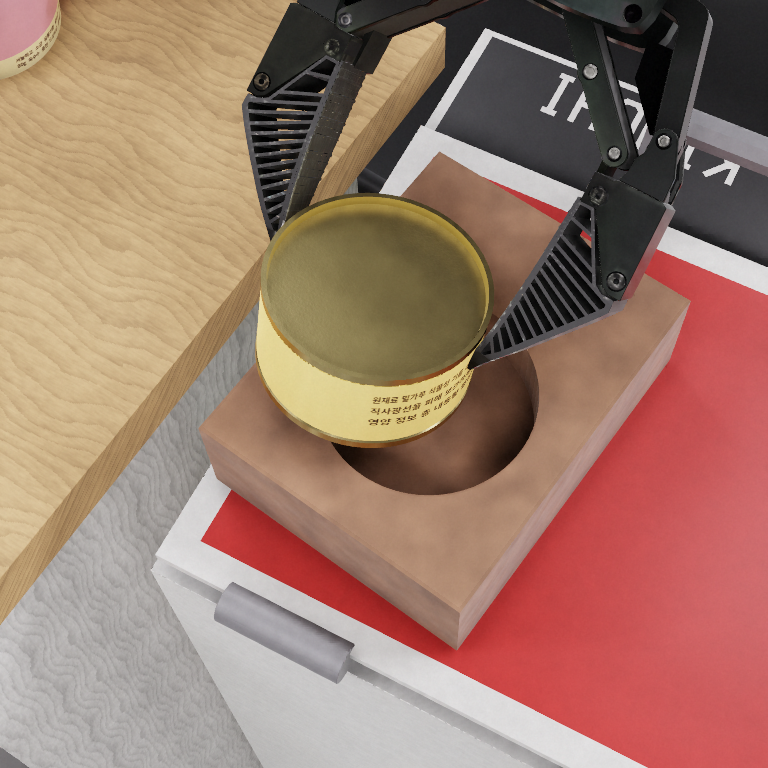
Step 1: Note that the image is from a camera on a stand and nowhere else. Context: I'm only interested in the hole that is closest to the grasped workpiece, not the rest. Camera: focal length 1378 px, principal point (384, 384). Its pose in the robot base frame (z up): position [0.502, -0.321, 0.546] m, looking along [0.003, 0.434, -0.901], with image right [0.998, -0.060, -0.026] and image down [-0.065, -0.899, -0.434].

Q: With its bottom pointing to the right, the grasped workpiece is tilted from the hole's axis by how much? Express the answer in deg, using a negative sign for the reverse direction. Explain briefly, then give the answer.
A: Bottom at (364, 353)
30 mm back along its center line: (374, 301)
If it were straight, that would be at (361, 311)
The difference has a component of 14.1 px to the right
At about 3.11 px/mm, that's 14.1 / 3.11 = 4.5 mm
Its rear end leans asin(4.5 / 30) = 9° that way, so its bottom points to the left
So: -9
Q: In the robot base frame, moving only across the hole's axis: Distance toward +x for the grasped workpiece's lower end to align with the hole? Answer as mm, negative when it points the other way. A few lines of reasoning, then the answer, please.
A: Move to the right ≈ 21.2 mm, along [1.00, -0.03, 0.00]
Move away from the viewer ≈ -11.3 mm, along [0.03, 1.00, 0.00]
x: 21.2 × 1.0 + -11.3 × 0.03 = 20.9 mm
So: 20.9
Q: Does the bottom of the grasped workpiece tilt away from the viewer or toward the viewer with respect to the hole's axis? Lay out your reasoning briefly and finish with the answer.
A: Bottom at (364, 353)
30 mm back along its center line: (374, 301)
If it were straight, that would be at (361, 311)
The difference has a component of 10.5 px away from the viewer
At about 2.72 px/mm, that's 10.5 / 2.72 = 3.9 mm
Its rear end leans asin(3.9 / 30) = 7° that way, so its bottom points toward the viewer
So: toward
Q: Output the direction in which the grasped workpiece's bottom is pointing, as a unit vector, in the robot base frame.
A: [-0.15, -0.12, -0.98]
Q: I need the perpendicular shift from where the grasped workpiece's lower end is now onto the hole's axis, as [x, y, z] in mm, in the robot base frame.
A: [20.9, -11.9, 0.0]
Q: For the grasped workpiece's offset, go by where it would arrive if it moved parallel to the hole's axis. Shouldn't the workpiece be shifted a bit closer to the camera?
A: Yes
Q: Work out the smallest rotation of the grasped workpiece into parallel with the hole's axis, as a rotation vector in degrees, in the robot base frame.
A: [7, -9, 0]
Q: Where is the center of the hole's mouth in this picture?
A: (428, 391)
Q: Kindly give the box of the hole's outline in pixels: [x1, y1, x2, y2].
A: [318, 295, 539, 495]
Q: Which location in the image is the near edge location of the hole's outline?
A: (433, 495)
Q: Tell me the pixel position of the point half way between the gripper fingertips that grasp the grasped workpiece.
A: (351, 356)
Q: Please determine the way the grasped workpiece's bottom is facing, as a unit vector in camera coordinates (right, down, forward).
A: [-0.12, 0.55, 0.83]
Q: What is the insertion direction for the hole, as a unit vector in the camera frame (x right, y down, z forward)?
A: [0.03, 0.43, 0.90]
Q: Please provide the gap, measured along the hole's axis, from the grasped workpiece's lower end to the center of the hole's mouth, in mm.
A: 8.2
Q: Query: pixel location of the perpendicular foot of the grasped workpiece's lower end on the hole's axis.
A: (428, 381)
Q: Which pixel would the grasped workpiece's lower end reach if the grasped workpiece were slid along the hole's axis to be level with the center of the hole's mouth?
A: (365, 364)
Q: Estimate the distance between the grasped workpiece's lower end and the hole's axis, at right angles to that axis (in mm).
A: 24.0
